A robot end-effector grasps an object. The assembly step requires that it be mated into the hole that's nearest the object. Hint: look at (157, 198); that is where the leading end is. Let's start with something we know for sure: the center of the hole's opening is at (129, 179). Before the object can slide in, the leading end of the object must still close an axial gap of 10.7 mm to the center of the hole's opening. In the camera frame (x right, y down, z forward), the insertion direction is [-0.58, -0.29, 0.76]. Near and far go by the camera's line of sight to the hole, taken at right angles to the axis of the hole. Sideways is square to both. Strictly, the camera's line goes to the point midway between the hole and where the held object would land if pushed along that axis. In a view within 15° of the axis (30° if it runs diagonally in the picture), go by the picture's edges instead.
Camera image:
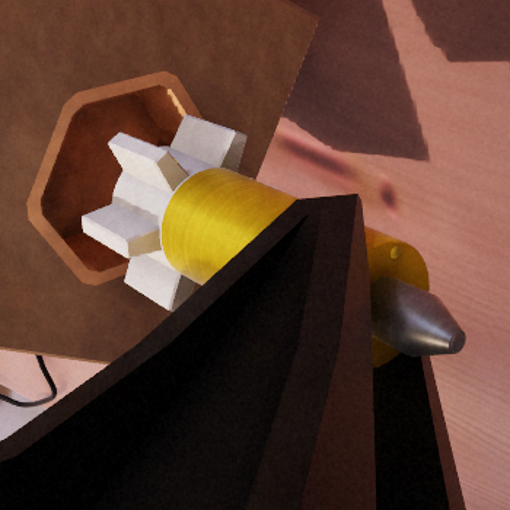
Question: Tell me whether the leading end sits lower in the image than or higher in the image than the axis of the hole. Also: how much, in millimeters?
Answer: Lower, 0.7 mm
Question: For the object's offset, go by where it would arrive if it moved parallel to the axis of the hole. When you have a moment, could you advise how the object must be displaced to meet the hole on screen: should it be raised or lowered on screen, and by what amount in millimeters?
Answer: Raised, 0.7 mm
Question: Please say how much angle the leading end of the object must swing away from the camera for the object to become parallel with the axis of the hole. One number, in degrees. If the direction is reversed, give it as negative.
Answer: -5
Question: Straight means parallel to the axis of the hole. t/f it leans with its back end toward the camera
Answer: true
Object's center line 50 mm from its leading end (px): (330, 281)
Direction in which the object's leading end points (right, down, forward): [-0.53, -0.23, 0.81]
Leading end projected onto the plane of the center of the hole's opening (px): (127, 182)
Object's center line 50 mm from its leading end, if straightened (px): (343, 298)
